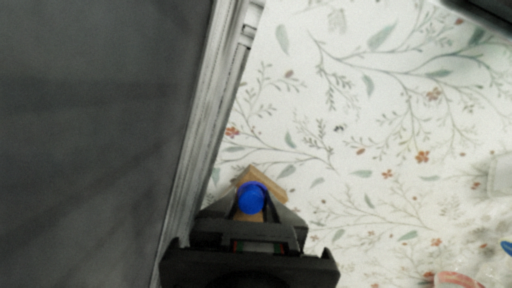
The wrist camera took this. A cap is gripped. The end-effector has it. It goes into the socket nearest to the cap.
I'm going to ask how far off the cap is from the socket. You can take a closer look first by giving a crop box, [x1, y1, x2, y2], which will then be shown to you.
[220, 140, 320, 240]
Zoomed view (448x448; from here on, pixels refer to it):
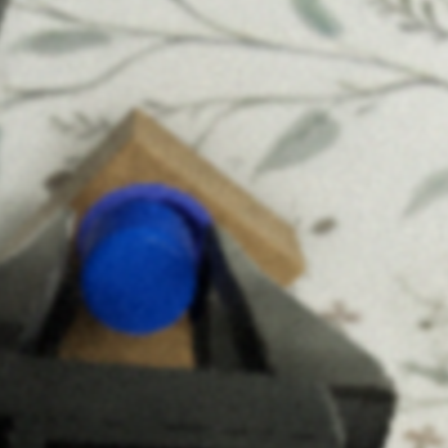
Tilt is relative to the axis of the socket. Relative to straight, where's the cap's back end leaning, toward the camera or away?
It's leaning toward the camera.
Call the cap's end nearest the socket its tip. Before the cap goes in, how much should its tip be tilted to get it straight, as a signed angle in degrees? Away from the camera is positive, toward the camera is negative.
-6°
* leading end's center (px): (138, 249)
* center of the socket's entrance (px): (147, 245)
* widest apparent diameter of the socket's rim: 114 px
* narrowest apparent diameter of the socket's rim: 96 px
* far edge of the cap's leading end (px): (136, 299)
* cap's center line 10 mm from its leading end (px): (138, 270)
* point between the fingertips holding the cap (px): (139, 243)
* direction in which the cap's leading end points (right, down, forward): [-0.02, -0.20, 0.98]
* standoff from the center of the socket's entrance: 2.7 mm
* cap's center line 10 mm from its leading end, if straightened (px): (137, 273)
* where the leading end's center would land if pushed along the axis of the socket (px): (138, 243)
